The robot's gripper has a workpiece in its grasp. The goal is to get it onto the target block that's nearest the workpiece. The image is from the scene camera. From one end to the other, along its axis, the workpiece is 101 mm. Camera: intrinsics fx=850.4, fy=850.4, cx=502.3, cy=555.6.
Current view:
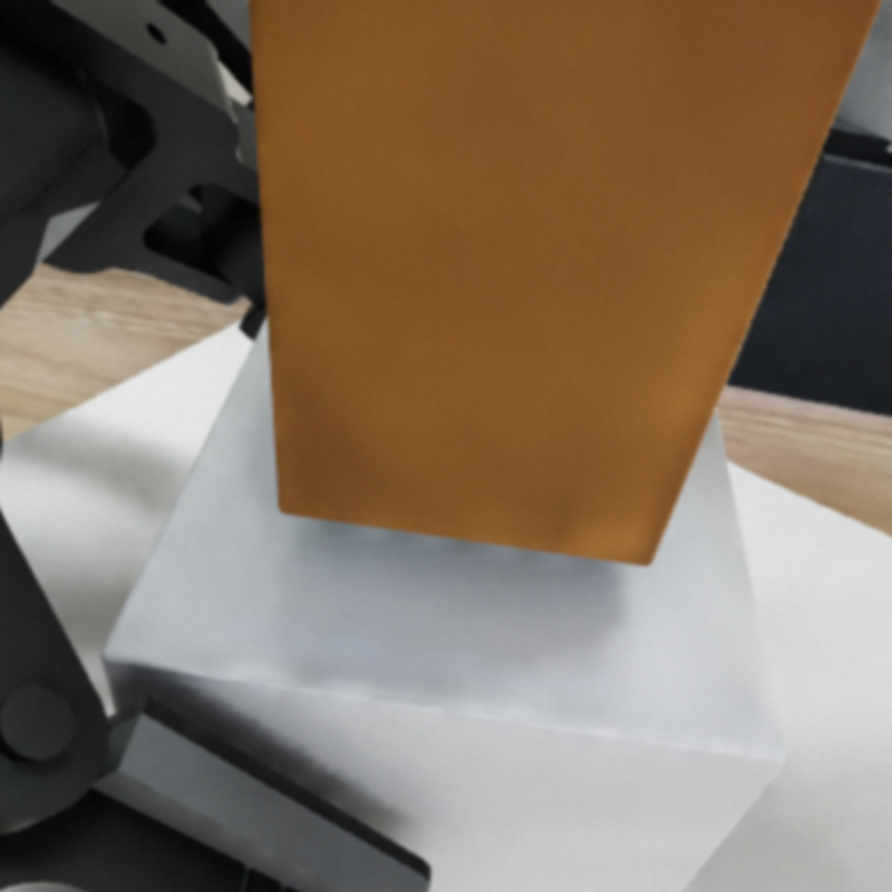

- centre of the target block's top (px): (481, 484)
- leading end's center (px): (486, 385)
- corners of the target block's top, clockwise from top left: (271, 297), (715, 381), (795, 763), (91, 657)
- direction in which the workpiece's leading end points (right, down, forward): [-0.15, 0.68, 0.72]
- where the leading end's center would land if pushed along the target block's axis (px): (476, 434)
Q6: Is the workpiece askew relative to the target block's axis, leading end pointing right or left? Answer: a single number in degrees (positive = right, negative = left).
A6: 1
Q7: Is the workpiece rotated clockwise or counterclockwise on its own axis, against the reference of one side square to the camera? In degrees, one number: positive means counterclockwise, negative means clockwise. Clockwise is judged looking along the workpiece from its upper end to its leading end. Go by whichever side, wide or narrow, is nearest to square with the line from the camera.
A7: 1
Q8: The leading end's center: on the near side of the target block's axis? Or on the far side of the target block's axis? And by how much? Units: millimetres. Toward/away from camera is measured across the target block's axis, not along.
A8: 9.4 mm to the far side
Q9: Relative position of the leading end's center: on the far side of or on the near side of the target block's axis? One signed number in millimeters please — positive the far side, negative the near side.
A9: 9.4
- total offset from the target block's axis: 9.6 mm
